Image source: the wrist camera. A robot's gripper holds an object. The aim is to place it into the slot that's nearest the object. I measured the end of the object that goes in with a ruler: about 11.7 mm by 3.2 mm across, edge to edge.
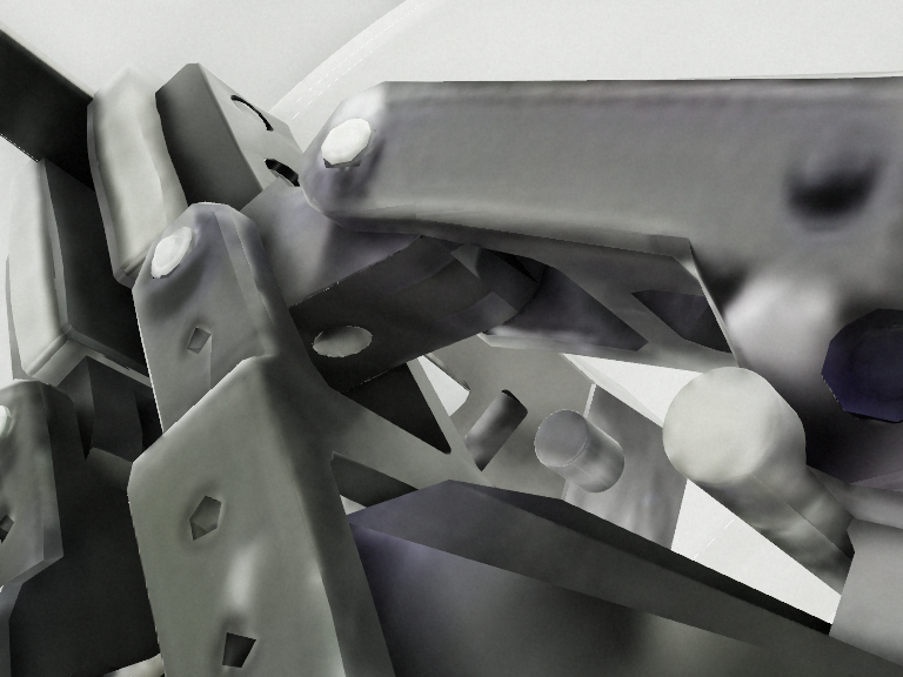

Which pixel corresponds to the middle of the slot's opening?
[486, 436]
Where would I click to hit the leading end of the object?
[447, 410]
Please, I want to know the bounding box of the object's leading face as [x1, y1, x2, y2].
[420, 382, 475, 437]
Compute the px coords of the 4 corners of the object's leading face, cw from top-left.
[420, 426], [468, 382], [475, 393], [425, 437]
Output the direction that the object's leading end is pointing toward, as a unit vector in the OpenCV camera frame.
[0.61, 0.50, 0.61]
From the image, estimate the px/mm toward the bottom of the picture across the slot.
6.0
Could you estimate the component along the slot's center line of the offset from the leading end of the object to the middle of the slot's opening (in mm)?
6.6
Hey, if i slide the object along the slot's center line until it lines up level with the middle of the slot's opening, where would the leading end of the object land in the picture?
[472, 423]
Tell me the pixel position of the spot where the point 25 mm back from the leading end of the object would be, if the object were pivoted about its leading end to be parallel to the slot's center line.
[338, 352]
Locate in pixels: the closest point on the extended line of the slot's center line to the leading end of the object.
[461, 423]
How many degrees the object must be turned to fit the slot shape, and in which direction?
9° counterclockwise
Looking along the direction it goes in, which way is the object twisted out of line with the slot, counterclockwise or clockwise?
It's twisted 9° clockwise out of line.
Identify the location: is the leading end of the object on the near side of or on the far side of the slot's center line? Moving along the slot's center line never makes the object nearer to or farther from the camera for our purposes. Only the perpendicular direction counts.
Far side
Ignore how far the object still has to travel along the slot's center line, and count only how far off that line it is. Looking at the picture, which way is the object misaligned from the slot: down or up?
Up
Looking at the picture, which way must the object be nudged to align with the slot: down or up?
Down
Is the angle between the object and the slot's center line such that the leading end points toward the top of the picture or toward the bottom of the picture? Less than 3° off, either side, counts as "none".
Down
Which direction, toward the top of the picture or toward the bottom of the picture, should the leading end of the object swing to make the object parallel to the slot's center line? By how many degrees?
7° up
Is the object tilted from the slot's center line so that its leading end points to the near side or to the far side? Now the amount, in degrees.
3° to the near side
